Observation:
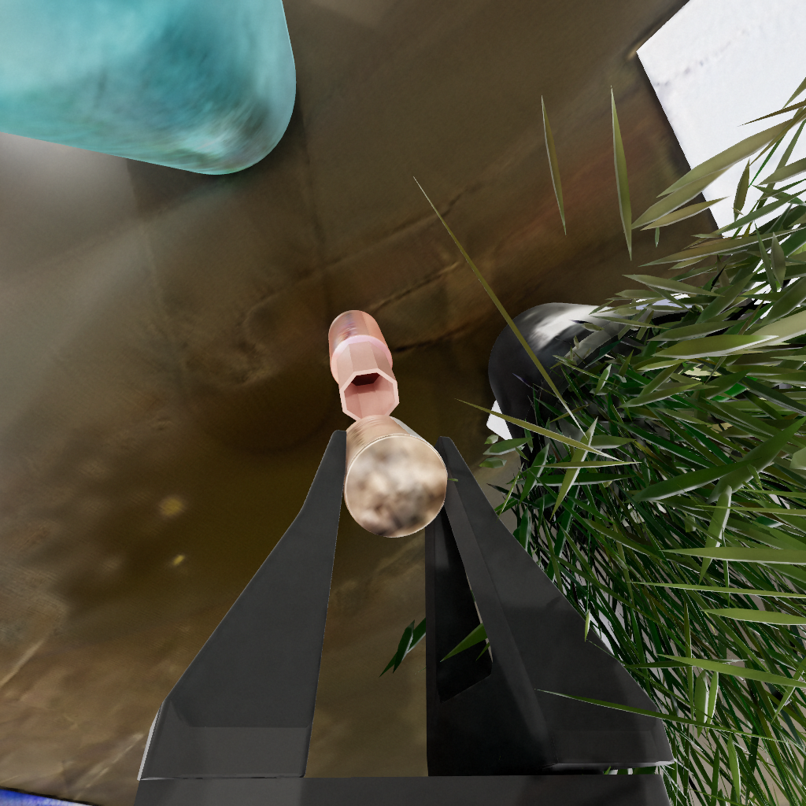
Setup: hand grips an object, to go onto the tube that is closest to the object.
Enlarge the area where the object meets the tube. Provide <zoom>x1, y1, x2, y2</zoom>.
<zoom>250, 300, 550, 600</zoom>
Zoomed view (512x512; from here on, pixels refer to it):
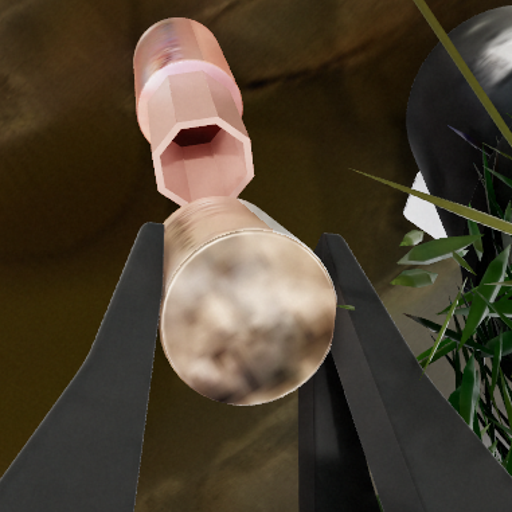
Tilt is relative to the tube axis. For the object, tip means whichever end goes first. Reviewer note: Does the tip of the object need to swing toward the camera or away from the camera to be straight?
The tip needs to swing 17.0° toward the camera.
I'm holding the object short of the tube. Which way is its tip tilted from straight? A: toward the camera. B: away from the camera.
B
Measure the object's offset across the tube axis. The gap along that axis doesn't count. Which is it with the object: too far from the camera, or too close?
Too far from the camera, 13.1 mm.
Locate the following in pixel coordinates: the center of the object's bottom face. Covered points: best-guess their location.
[217, 264]
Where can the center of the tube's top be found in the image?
[203, 165]
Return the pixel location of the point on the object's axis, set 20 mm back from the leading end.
[234, 291]
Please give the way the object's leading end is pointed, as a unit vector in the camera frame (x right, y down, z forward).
[-0.19, -0.11, 0.98]
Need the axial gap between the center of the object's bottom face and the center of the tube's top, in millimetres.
16.3
